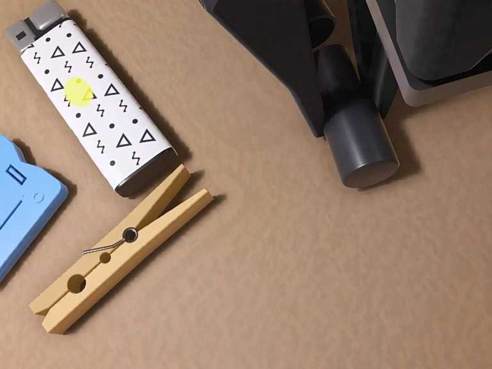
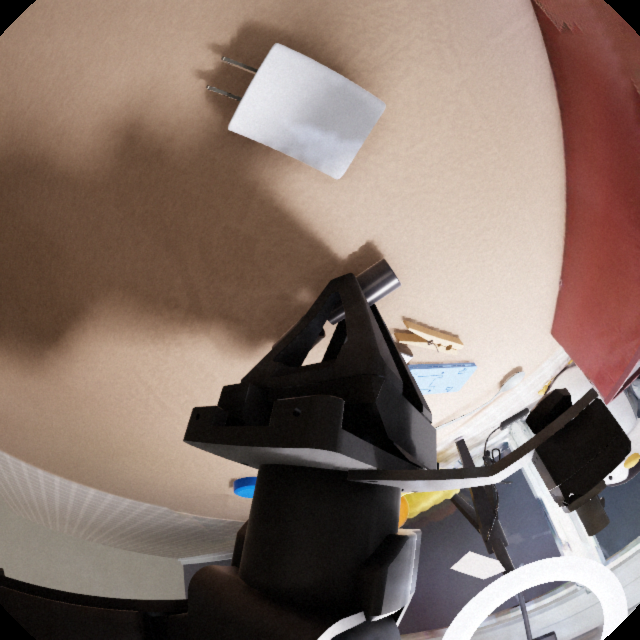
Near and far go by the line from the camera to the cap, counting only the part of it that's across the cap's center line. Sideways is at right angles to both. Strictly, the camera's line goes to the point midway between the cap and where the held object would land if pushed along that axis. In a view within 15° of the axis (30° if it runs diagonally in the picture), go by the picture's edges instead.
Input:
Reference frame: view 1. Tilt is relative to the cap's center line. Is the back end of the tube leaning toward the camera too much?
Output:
Yes
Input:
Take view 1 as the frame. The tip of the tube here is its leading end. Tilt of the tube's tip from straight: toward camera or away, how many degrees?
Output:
Away, 5°
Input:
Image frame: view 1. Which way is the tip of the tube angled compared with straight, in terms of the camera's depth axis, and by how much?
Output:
Away from the camera, 5°
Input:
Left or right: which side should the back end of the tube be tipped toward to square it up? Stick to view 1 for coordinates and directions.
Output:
Right
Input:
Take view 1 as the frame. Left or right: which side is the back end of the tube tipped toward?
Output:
Left
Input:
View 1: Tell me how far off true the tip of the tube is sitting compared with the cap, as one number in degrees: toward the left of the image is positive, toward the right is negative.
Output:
-9°
